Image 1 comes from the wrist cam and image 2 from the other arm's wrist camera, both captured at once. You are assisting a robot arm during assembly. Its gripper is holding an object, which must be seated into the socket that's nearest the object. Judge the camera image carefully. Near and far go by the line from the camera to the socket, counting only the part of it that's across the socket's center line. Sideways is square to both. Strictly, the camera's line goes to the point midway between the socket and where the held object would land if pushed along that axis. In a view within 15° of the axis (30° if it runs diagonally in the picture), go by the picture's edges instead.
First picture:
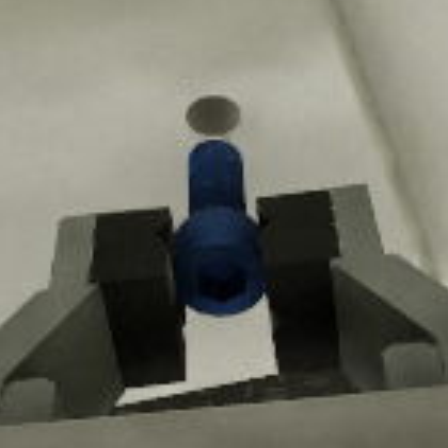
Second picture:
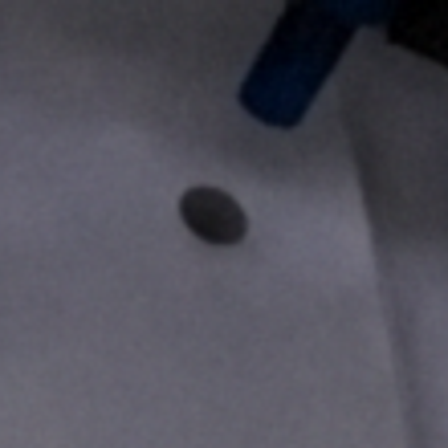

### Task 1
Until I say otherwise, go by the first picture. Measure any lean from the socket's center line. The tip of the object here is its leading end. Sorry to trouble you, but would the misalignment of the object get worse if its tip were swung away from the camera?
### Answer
Yes

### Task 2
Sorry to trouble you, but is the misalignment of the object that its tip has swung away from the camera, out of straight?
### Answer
Yes

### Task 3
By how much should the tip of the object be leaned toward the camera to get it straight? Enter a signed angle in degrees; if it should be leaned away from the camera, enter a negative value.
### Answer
12°

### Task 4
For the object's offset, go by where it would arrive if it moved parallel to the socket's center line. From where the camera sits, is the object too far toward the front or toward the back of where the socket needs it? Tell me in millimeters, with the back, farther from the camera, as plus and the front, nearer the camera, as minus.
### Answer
-7.0 mm
